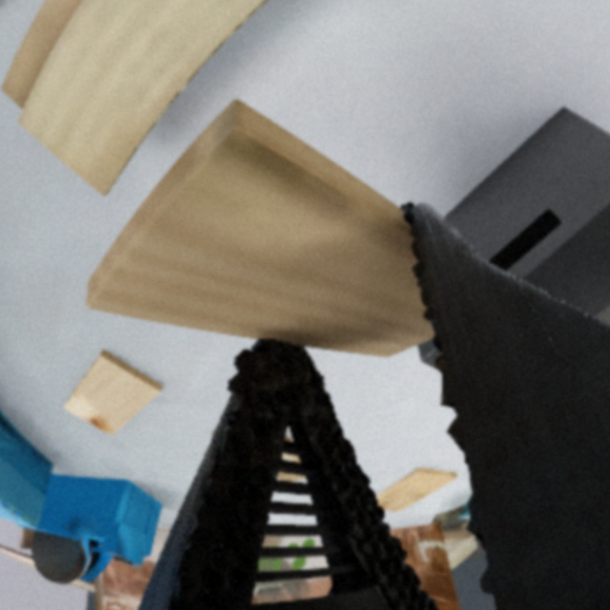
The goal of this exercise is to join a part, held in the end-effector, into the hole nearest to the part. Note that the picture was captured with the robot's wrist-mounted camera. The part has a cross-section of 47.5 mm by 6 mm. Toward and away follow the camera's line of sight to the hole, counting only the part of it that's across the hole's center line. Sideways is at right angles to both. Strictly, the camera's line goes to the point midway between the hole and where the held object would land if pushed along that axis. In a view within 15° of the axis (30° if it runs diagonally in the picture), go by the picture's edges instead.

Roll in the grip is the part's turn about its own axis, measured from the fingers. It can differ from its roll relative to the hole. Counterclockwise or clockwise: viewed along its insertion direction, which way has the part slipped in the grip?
It has slipped clockwise in the grip.

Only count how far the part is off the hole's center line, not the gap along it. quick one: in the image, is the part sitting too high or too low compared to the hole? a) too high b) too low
b

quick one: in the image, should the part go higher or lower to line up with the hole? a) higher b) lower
a

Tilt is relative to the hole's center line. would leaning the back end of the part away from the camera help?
yes

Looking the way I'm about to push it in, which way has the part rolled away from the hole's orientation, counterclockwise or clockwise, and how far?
Clockwise, 11°.

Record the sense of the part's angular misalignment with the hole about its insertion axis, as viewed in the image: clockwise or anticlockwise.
clockwise

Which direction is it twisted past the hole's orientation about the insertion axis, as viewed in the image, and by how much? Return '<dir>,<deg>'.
clockwise,11

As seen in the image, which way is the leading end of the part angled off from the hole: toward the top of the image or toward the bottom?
top

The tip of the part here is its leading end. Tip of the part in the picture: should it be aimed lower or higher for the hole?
lower

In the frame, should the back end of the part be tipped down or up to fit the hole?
up
